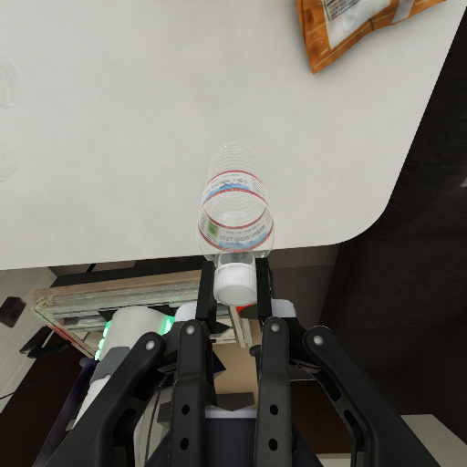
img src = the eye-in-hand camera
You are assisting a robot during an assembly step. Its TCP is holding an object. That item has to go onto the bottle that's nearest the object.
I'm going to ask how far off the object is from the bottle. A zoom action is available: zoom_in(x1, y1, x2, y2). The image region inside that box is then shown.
zoom_in(200, 230, 300, 330)
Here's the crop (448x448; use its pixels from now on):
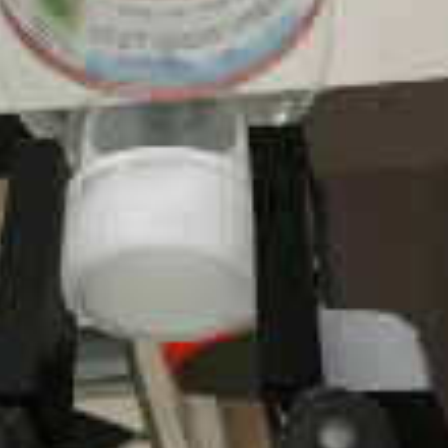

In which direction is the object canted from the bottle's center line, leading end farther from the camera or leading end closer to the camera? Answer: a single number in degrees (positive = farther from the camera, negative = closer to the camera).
-7

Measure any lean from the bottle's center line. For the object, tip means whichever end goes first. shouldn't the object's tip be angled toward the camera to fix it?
no

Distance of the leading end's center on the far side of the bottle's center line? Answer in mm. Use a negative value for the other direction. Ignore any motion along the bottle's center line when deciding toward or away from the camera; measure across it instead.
0

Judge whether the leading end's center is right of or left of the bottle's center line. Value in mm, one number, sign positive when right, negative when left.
0
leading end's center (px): (164, 204)
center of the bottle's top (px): (163, 144)
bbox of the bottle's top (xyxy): [66, 72, 259, 207]
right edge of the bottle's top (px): (261, 142)
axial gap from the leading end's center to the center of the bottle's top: 11 mm
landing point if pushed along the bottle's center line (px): (162, 146)
